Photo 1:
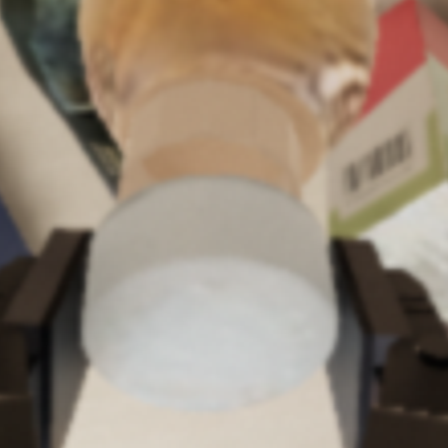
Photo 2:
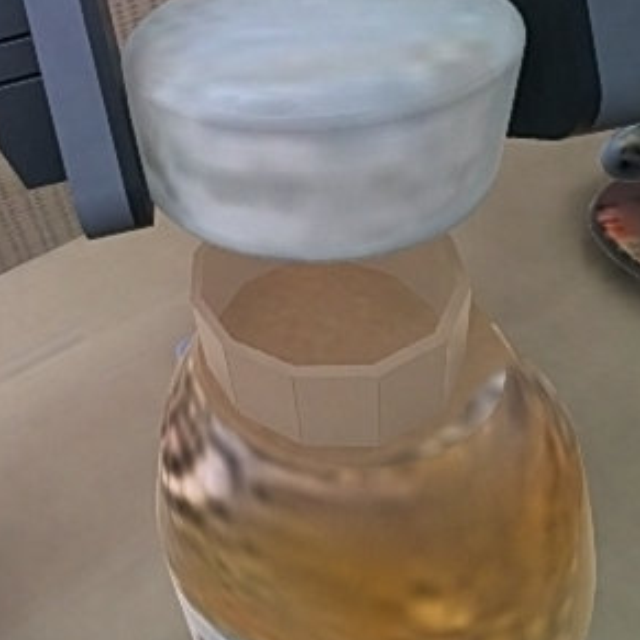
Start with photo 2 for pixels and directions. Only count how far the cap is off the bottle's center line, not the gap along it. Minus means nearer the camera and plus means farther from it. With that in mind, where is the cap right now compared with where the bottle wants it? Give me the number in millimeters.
+3.6 mm

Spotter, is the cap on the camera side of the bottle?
No

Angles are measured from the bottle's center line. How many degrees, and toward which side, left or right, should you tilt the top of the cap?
5 degrees, left
